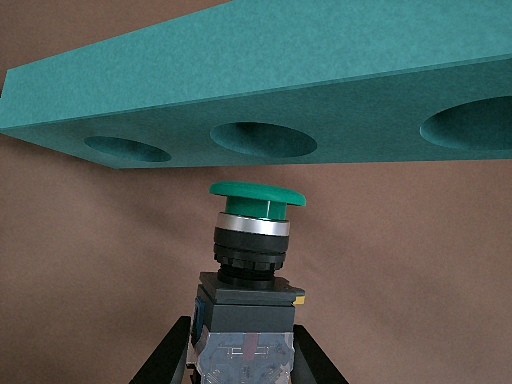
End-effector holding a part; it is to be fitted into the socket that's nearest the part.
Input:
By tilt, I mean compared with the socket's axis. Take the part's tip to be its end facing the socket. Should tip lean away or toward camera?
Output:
away
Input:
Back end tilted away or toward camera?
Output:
away
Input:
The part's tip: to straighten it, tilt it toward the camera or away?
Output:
Away, by 7°.
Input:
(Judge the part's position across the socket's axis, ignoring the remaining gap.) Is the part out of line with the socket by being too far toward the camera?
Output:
No
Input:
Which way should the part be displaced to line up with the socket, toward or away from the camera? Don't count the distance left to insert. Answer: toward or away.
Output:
toward
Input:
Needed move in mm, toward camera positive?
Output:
10.7 mm
